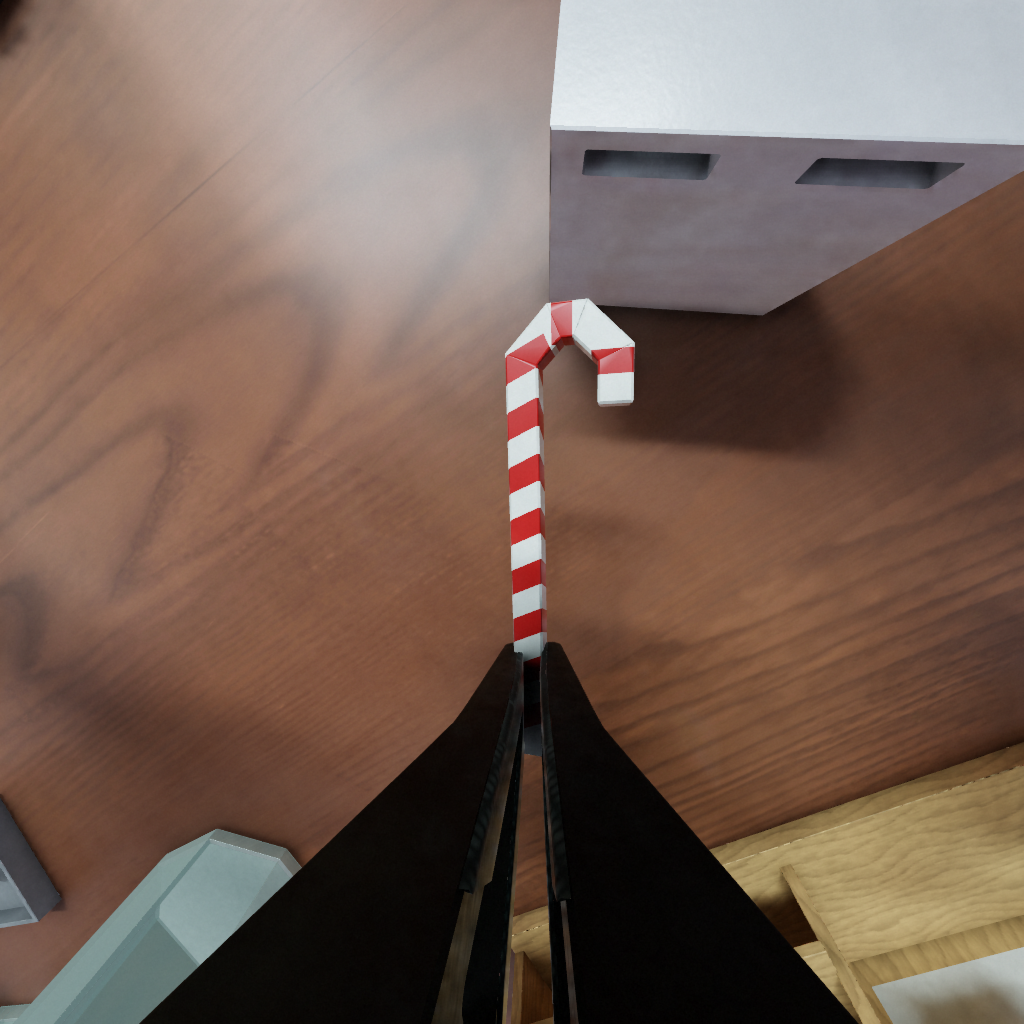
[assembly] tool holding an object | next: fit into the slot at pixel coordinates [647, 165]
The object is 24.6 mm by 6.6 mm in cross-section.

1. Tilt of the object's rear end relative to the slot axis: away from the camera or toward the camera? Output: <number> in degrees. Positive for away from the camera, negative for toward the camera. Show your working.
Leading end at (568, 305)
50 mm back along its center line: (569, 555)
If it were straight, that would be at (542, 552)
The difference has a component of 1.0 px toward the camera
At about 1.35 px/mm, that's 1.0 / 1.35 = 0.7 mm
Its rear end leans asin(0.7 / 50) = 1° that way, so its leading end points away from the camera
Answer: -1
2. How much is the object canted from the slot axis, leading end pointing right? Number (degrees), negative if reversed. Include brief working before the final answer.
Leading end at (568, 305)
50 mm back along its center line: (569, 555)
If it were straight, that would be at (542, 552)
The difference has a component of 27.1 px right
At about 4.64 px/mm, that's 27.1 / 4.64 = 5.8 mm
Its rear end leans asin(5.8 / 50) = 7° that way, so its leading end points left
Answer: -7
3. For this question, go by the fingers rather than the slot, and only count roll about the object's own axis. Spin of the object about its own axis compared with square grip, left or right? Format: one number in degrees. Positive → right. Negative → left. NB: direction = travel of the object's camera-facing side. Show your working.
Across its leading end, its midline runs from (541, 308) to (596, 302)
Square in the fingers, that would run from (540, 307) to (596, 304)
So it's rolled about 9° left
Answer: -9
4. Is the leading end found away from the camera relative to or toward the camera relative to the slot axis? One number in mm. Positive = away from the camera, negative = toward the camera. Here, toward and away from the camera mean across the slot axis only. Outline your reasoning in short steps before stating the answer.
Leading end at (568, 305), slot at (647, 165)
Gap along the axis ≈ 30.1 mm
Pushed straight in, it lands at (587, 124)
Its miss has a component of 43.4 px toward the camera
Scale that way ≈ 3.78 px/mm
Offset = 43.4 / 3.78 = 11.5 mm
Answer: -11.5
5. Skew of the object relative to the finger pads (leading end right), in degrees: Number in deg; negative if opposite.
0
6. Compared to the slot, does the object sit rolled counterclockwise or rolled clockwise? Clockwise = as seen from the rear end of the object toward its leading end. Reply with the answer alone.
Counterclockwise
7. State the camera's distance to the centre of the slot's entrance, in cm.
11.0 cm
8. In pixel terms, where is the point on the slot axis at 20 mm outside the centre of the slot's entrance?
(633, 273)
